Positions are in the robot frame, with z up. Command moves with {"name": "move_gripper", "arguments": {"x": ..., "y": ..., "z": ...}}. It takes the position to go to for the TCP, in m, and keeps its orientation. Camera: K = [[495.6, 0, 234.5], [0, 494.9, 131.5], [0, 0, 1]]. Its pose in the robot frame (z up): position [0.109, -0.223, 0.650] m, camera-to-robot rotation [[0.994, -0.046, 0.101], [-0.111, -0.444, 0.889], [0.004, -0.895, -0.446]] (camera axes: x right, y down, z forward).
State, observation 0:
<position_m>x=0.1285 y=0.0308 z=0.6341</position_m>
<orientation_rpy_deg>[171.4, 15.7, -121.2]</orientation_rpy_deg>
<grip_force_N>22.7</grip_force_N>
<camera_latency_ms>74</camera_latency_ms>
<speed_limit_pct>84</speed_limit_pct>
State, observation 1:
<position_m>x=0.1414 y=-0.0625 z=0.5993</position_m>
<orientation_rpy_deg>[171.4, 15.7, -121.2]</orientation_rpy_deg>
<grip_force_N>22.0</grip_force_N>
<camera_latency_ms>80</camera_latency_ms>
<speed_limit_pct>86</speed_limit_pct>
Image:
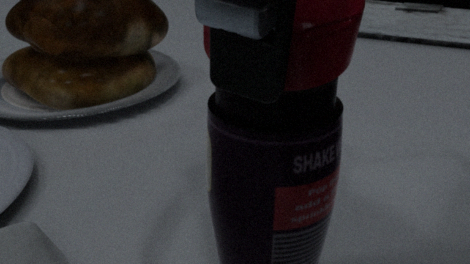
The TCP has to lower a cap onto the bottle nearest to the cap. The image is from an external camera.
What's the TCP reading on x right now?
0.1414 m

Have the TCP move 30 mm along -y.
{"name": "move_gripper", "arguments": {"x": 0.1414, "y": -0.0925, "z": 0.5993}}

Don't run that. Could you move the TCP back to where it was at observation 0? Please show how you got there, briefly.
Now at x=0.1414 y=-0.0625 z=0.5993
Move by x=-0.0129 y=0.0933 z=0.0348
x: 0.1414 - 0.0129 = 0.1285
y: -0.0625 + 0.0933 = 0.0308
z: 0.5993 + 0.0348 = 0.6341
So: {"name": "move_gripper", "arguments": {"x": 0.1285, "y": 0.0308, "z": 0.6341}}
